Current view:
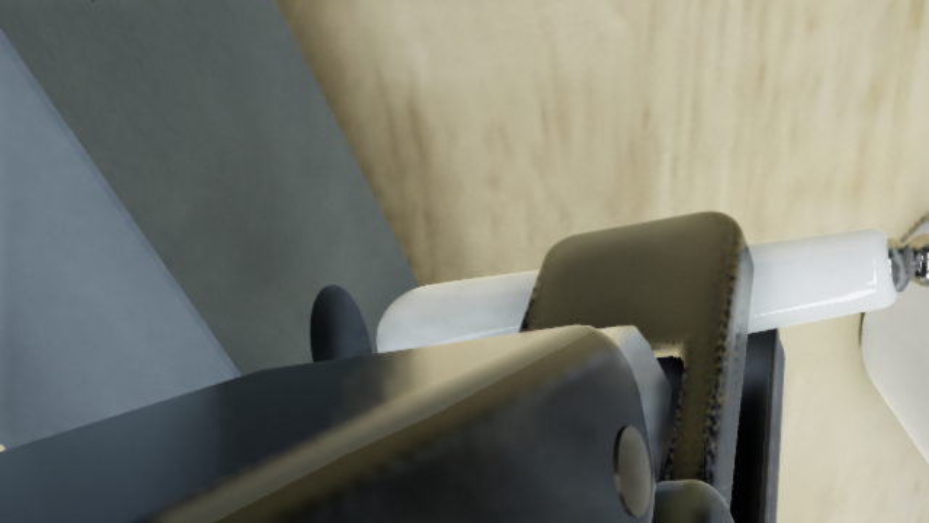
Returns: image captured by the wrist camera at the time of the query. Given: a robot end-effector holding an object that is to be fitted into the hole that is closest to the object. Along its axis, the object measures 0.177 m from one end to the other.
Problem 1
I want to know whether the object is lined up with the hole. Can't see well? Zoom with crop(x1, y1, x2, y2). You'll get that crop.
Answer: crop(240, 170, 580, 510)
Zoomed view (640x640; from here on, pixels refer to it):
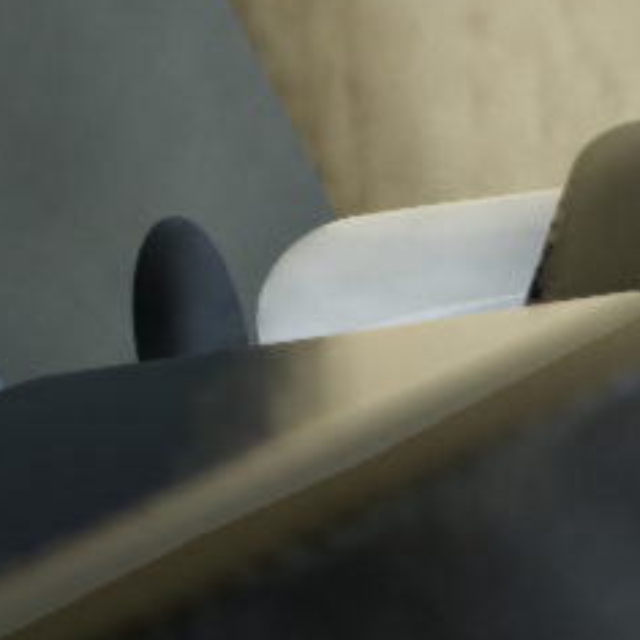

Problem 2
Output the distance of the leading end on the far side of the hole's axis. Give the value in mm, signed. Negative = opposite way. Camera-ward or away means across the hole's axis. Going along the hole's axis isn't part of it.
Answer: -6.5

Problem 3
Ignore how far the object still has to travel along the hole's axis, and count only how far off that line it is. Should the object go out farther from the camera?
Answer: Yes

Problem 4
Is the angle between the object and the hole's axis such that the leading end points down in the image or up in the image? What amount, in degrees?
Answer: 0°

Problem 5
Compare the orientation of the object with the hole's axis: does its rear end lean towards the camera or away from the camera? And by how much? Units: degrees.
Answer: 8° towards

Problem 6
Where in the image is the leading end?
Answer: (271, 332)

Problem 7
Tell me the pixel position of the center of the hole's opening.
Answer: (195, 341)

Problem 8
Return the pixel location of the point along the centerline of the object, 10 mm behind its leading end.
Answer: (399, 312)

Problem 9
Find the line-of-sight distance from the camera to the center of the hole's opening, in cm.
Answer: 14.2 cm

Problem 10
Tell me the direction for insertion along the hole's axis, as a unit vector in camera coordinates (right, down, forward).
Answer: [-0.93, 0.17, 0.32]

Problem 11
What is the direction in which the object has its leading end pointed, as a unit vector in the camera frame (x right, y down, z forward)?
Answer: [-0.88, 0.17, 0.45]

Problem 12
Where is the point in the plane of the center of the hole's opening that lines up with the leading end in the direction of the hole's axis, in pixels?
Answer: (155, 351)
